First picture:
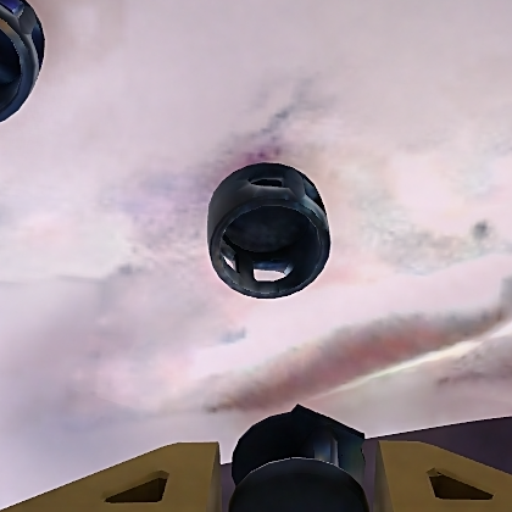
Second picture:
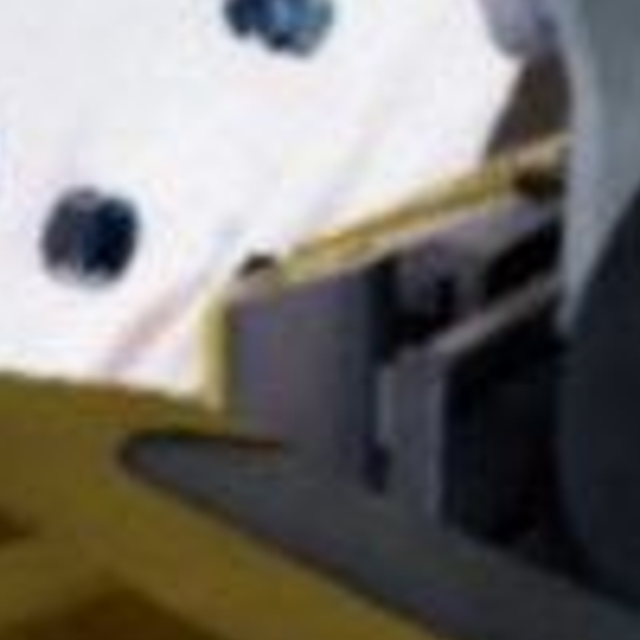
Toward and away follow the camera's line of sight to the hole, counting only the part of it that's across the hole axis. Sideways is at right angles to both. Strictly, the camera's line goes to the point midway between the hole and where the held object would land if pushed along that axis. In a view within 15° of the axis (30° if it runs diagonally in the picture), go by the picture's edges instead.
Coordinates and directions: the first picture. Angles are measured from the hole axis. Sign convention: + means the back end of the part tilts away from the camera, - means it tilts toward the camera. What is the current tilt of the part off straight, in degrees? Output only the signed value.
-2
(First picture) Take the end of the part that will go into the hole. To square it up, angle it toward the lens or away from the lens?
Toward the lens
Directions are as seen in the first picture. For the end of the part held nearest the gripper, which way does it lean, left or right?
left
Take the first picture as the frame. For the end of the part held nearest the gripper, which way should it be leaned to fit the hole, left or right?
right
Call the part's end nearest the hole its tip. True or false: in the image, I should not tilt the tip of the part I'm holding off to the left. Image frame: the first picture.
False
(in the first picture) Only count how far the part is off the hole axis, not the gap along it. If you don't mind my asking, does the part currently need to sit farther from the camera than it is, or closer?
closer
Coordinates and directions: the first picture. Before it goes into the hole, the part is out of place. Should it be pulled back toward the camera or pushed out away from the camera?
Pulled back
